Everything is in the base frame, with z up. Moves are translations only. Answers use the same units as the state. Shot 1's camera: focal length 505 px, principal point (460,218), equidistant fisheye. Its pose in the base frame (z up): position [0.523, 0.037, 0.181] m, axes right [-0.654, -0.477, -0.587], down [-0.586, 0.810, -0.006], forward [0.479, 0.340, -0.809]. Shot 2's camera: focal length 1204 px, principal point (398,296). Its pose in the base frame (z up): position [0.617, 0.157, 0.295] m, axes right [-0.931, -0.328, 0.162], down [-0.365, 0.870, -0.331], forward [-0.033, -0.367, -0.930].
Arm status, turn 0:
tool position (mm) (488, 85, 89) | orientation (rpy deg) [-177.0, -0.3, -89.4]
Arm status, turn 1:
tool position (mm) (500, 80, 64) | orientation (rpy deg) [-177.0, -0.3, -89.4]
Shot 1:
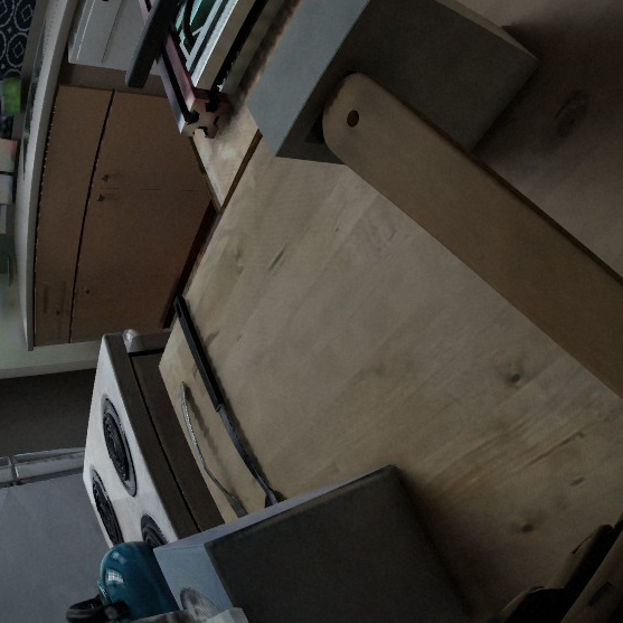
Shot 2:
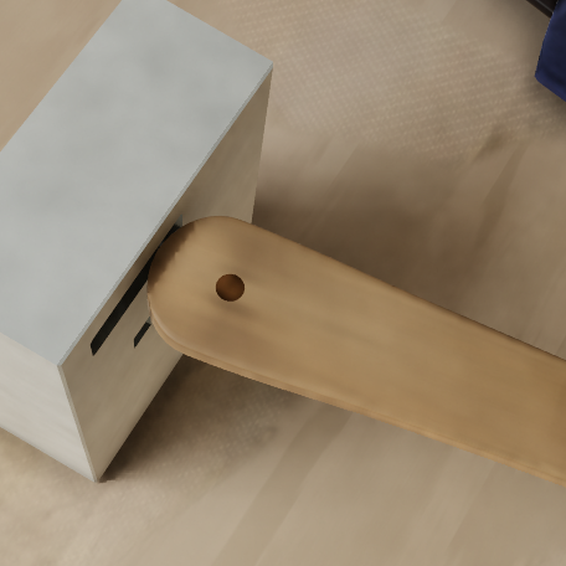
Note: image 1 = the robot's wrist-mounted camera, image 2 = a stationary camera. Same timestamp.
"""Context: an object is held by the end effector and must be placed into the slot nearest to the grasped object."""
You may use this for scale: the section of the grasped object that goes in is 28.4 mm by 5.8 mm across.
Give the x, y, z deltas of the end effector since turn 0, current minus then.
(12, -5, -25)
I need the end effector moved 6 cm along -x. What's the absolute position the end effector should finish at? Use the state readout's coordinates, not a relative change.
(440, 80, 64)
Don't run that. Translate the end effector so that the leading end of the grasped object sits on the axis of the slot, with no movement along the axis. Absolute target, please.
(501, 84, 61)
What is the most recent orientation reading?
[-177.0, -0.3, -89.4]
